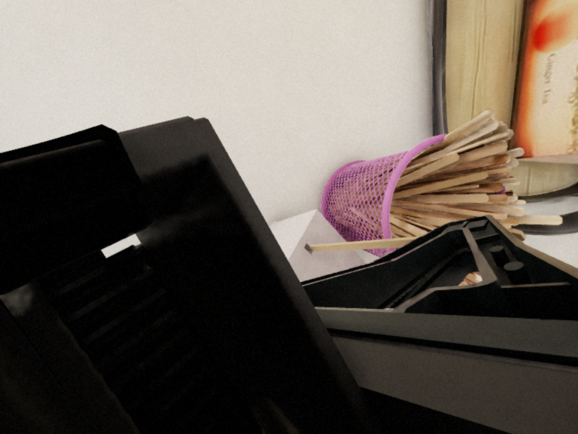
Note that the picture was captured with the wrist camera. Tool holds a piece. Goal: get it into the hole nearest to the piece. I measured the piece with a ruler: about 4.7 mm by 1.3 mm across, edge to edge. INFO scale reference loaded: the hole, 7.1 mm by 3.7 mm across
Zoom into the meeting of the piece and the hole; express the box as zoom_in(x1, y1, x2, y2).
zoom_in(280, 200, 380, 300)
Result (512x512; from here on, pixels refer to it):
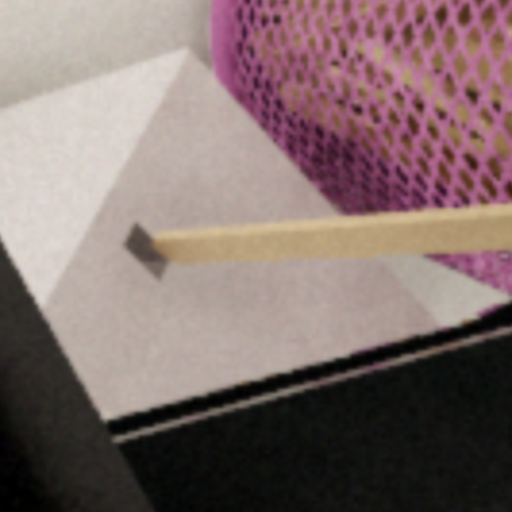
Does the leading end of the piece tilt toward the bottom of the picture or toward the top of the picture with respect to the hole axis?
up
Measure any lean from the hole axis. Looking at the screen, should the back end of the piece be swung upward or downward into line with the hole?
upward
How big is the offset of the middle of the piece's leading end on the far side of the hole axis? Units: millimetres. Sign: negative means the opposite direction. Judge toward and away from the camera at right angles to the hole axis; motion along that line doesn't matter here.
-2.6
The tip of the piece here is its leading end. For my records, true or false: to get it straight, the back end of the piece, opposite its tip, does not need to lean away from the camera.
False
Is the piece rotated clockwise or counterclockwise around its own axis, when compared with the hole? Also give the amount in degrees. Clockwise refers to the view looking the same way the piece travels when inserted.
Unclear from this view: somewhere between 20 degrees clockwise and 12 degrees counterclockwise. I'd look again from closer, or from another side.
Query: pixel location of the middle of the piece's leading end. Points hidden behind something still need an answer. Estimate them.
[161, 248]
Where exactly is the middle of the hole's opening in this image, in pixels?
[147, 251]
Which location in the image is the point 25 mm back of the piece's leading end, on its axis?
[286, 240]
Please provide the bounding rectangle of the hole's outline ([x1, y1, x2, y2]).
[123, 222, 171, 281]
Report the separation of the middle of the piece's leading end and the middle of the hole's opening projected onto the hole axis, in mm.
5.6
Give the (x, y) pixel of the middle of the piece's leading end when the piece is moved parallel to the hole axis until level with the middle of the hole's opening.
[132, 253]
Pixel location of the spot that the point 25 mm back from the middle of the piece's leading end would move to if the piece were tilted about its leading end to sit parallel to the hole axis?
[316, 221]
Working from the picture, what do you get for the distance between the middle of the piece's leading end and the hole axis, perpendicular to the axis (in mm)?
2.7
